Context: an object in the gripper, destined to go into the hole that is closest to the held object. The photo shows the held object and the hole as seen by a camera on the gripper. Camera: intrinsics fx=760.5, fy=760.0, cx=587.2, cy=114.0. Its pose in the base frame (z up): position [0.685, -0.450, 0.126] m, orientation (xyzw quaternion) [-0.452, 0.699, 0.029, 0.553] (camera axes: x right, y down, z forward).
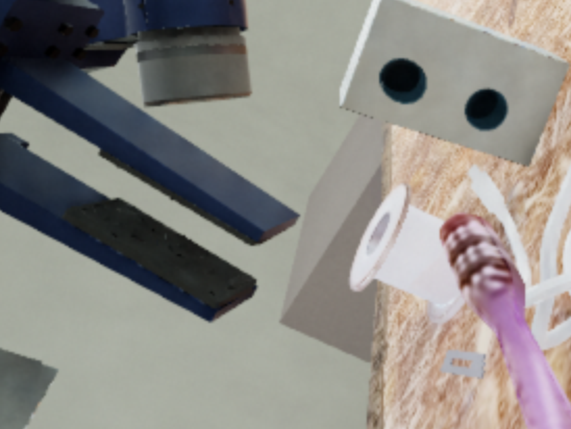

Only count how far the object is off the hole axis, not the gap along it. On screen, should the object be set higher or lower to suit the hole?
higher

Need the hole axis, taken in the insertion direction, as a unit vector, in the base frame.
[0.84, 0.54, 0.00]

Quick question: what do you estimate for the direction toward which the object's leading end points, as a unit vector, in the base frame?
[0.89, 0.41, 0.19]

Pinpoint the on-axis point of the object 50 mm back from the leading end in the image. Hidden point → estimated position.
(528, 370)

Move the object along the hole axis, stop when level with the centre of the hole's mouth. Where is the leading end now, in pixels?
(405, 89)

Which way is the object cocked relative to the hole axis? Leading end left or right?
Left

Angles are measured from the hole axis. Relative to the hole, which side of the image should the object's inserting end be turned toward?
Right

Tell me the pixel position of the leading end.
(462, 223)

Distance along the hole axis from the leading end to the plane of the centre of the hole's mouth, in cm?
Hard to tell from nearly end-on: about 13.80 to 17.30 cm. A look from the side would settle it.

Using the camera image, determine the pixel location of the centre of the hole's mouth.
(403, 81)

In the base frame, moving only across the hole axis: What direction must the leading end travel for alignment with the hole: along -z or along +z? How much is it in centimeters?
+z, 0.27 cm

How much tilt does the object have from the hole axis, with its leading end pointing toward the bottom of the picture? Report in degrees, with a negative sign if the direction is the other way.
-13

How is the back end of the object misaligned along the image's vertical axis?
Tilted down

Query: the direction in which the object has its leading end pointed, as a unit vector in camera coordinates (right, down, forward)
[-0.38, -0.43, 0.82]
